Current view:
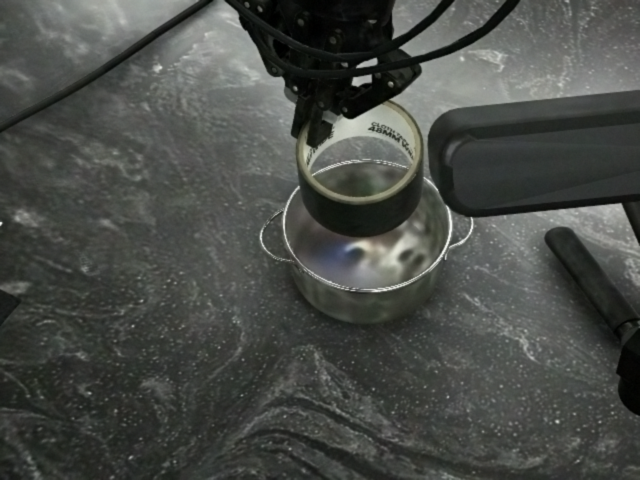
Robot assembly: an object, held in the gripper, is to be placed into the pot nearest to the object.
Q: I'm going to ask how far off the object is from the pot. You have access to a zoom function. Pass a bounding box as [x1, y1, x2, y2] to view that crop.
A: [220, 10, 560, 350]
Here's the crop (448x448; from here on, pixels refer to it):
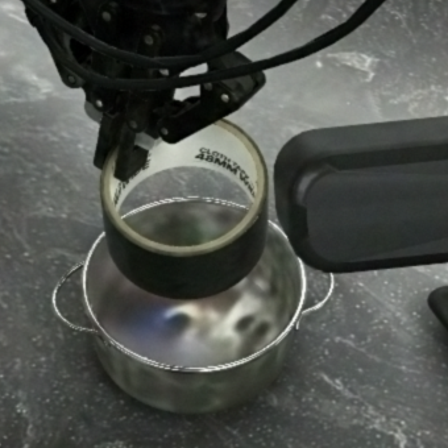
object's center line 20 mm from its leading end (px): [185, 209]
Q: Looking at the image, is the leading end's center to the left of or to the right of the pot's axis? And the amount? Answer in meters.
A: 0.0044 m left
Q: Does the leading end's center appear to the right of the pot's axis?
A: no
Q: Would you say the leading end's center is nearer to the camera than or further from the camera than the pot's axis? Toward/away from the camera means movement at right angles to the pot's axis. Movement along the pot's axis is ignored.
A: further
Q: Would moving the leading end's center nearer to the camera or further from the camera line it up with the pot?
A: nearer
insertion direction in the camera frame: [0.01, 0.63, 0.78]
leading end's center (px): [186, 227]
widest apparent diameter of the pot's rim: 215 px
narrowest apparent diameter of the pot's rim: 166 px
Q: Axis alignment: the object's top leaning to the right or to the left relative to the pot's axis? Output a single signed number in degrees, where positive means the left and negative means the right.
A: 2
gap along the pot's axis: 0.0260 m
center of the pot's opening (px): [193, 280]
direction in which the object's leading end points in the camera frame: [0.06, 0.45, 0.89]
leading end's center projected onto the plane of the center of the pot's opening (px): [185, 259]
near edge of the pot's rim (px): [192, 366]
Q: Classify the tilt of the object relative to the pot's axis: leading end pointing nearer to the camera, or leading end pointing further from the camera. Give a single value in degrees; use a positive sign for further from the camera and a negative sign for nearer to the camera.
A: 12
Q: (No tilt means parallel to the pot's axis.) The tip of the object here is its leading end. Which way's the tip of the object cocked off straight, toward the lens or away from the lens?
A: Away
